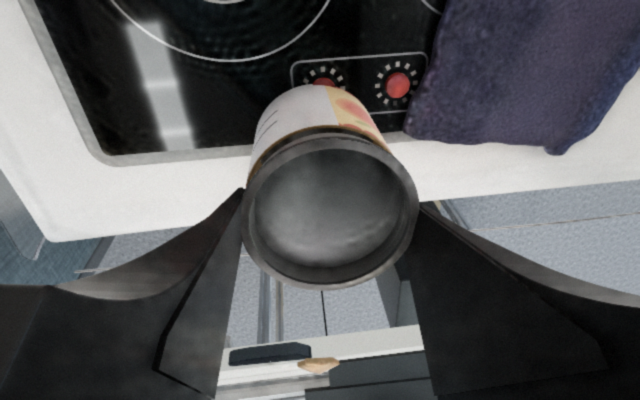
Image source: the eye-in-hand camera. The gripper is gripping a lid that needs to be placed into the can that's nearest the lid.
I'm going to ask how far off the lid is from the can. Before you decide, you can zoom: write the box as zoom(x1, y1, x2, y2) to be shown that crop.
zoom(230, 70, 490, 330)
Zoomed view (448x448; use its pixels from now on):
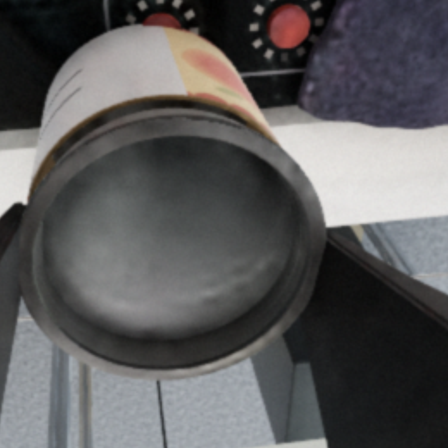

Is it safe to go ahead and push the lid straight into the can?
No. Tilt the lid's tail end 5 degrees to the far side, pivoting on its leading end. Move the lid 1 mm to the far side. Then slide it straight in.
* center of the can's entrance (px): (163, 220)
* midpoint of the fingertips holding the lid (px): (160, 223)
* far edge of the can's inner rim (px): (182, 314)
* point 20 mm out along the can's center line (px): (174, 274)
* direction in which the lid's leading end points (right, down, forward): [-0.09, -0.50, 0.86]
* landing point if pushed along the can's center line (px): (164, 217)
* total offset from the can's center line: 1 mm
